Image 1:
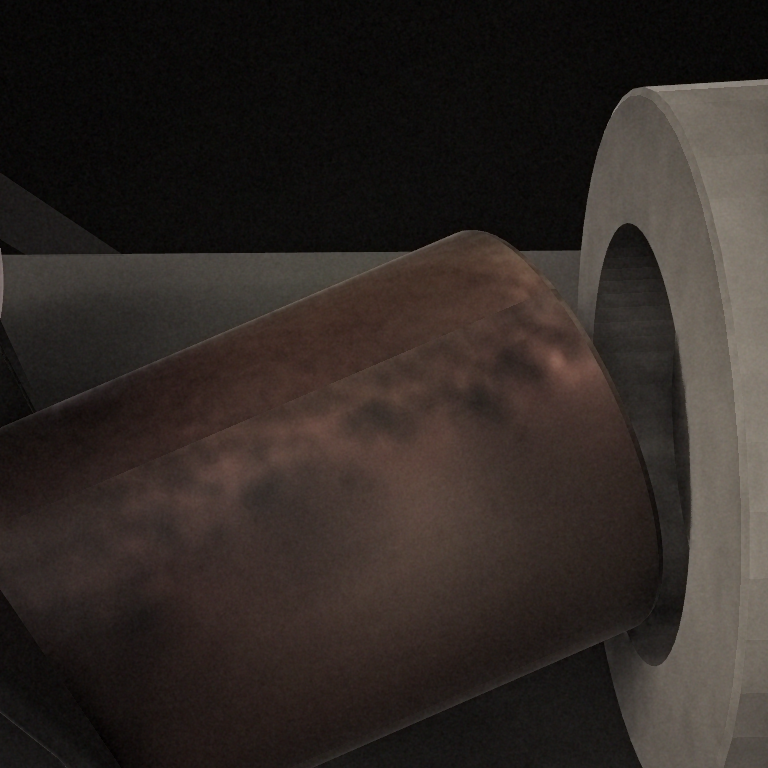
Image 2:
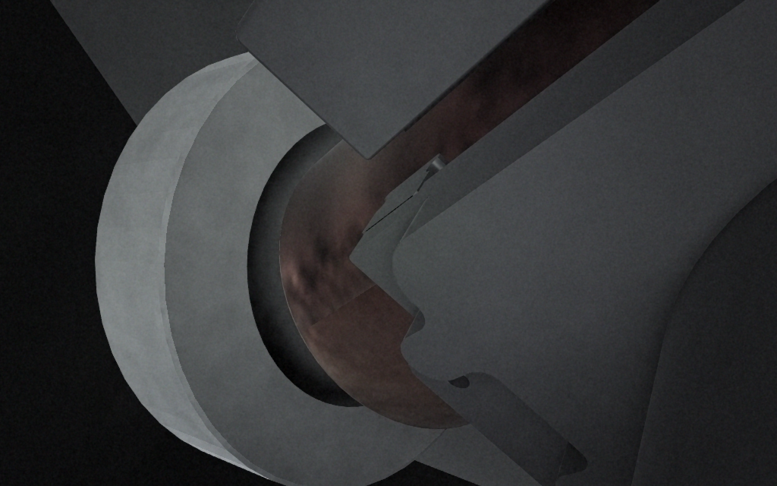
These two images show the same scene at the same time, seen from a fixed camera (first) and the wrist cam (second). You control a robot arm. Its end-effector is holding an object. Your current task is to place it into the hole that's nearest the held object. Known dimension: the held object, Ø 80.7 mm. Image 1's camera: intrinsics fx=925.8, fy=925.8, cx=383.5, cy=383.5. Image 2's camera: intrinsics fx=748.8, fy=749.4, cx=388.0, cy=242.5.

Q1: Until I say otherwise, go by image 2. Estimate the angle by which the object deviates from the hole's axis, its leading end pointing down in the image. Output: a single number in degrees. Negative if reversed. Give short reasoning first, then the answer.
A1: Leading end at (415, 277)
10 mm back along its center line: (437, 264)
If it were straight, that would be at (443, 279)
The difference has a component of 14.8 px up in the image
At about 3.88 px/mm, that's 14.8 / 3.88 = 3.8 mm
Its tail end leans asin(3.8 / 10) = 22° that way, so its leading end points down in the image
Answer: 22
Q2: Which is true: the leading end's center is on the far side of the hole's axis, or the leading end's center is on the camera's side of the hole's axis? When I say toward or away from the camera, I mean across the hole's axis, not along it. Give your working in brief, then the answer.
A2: Image 2: leading end at (415, 277), hole at (369, 261)
Image 1: leading end at (535, 428), hole at (630, 441)
Let g be the gap along the axis, d the offset away from image 2's camera, and s the offset downward in image 2
s ≈ 3.5 mm
In image 2 it looks 12.7 mm out along the axis: 0.68 g + 0.74 d - 0.01 s = 12.7
In image 1 it looks 17.5 mm out along the axis: 0.98 g + 0.2 d + 0.04 s = 17.5
Solving: g = 17.5 mm, d = 1.1 mm
Answer: Far side
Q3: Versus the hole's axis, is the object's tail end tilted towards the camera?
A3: Yes
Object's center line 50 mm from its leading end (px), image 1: (295, 532)
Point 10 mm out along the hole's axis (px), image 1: (576, 443)
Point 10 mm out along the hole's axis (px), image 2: (394, 263)
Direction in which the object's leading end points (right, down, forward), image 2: [-0.53, 0.38, 0.76]
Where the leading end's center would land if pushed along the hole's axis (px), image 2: (371, 274)
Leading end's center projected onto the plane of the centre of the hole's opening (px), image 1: (626, 424)
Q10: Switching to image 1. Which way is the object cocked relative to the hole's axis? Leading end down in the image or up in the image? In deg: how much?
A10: Up, 20 deg
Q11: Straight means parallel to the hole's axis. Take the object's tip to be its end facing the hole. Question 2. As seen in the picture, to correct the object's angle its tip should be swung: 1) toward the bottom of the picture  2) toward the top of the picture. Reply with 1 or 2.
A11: 1
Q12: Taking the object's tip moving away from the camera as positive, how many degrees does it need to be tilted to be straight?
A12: -15°
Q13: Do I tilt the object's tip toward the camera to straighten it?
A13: Yes.
